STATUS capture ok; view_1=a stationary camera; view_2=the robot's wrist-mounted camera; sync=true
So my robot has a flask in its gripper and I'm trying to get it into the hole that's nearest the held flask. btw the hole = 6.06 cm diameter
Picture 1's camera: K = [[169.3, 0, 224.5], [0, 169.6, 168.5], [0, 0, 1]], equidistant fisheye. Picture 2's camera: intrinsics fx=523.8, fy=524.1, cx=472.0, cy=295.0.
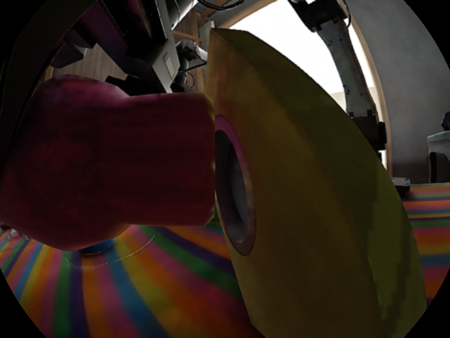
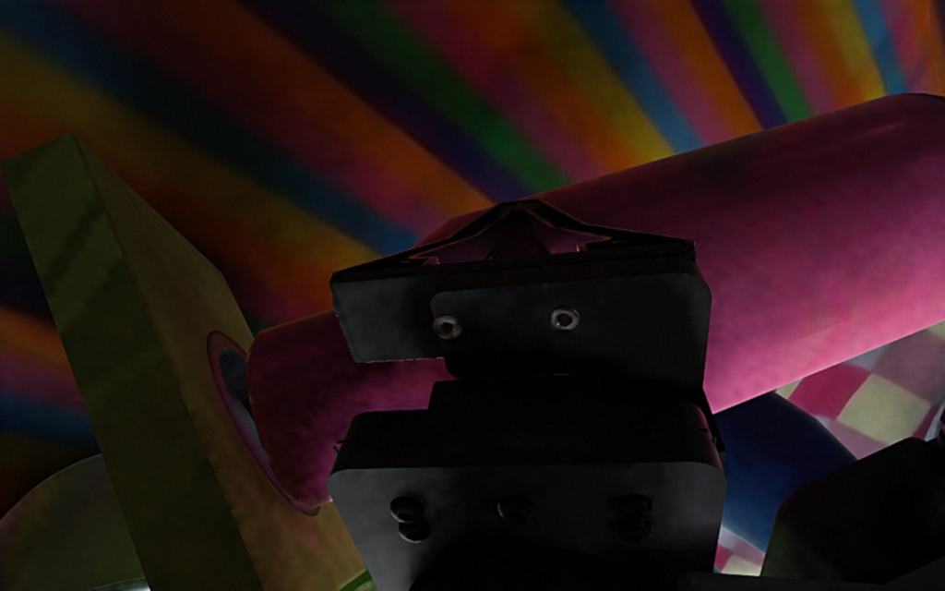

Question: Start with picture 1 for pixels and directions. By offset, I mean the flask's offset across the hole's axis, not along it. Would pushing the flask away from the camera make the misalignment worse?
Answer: No
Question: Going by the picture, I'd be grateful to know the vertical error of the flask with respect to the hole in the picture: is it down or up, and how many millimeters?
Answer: Up, 14.5 mm
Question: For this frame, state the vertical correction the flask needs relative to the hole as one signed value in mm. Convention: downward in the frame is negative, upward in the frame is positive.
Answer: -14.5 mm
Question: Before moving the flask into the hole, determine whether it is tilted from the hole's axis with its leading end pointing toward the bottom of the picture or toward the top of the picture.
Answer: down
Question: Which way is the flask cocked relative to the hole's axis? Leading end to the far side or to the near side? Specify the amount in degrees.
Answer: near side, 8°
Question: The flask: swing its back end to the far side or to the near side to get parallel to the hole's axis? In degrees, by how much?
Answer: near side, 8°
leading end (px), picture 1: (212, 159)
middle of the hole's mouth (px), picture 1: (224, 186)
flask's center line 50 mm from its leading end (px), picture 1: (113, 160)
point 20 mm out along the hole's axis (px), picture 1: (187, 193)
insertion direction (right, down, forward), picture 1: [0.95, -0.16, 0.26]
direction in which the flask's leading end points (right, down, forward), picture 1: [0.99, -0.01, 0.11]
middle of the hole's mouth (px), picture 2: (267, 420)
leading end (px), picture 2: (277, 421)
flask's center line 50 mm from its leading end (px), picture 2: (421, 371)
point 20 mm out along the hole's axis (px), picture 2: (318, 391)
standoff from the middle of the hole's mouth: 6.6 mm
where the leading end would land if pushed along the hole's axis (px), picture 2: (258, 431)
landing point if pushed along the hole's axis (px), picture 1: (225, 157)
